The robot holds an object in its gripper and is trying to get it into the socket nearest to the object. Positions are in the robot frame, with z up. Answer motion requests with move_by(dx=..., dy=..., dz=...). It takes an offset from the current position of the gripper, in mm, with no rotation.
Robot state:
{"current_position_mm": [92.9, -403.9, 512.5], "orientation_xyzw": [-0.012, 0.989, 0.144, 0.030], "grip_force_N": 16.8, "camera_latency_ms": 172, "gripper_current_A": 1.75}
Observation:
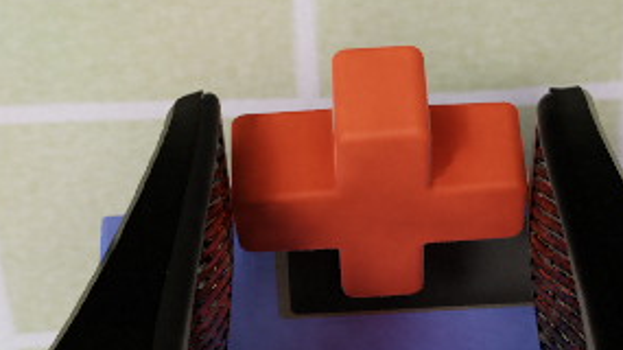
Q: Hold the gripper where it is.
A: move_by(dx=0.0, dy=0.0, dz=0.0)
